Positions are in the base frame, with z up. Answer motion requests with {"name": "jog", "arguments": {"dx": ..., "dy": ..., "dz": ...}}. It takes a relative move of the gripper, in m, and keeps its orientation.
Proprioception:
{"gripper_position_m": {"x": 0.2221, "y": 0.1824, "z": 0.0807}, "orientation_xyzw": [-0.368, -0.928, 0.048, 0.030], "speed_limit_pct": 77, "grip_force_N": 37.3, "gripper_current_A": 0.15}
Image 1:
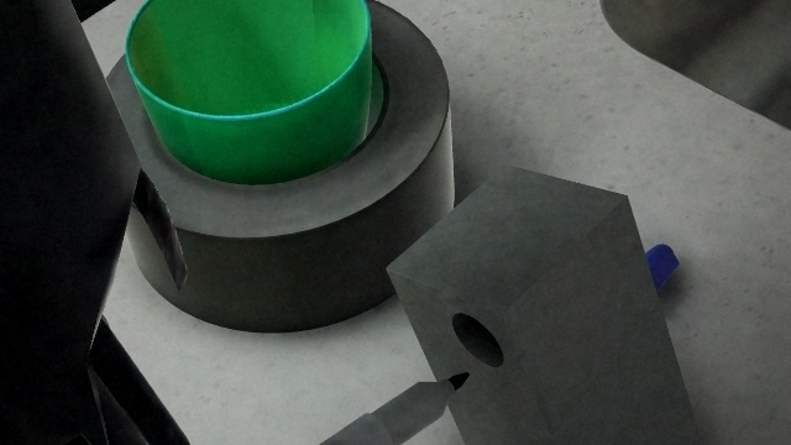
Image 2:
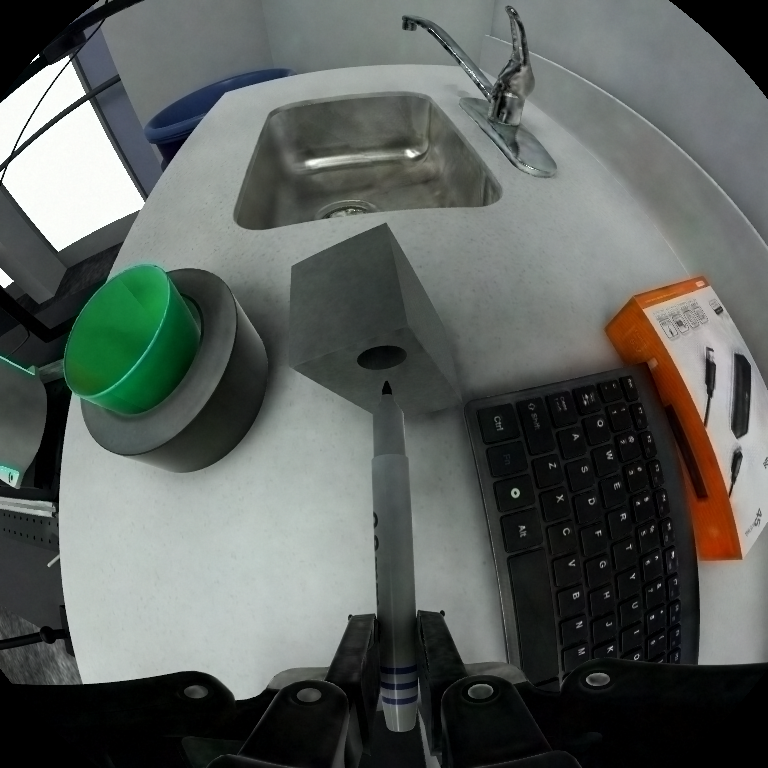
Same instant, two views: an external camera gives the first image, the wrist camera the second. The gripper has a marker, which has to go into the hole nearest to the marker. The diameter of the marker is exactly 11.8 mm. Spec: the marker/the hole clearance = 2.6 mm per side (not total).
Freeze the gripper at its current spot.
{"name": "jog", "arguments": {"dx": 0.0000, "dy": 0.0000, "dz": 0.0000}}
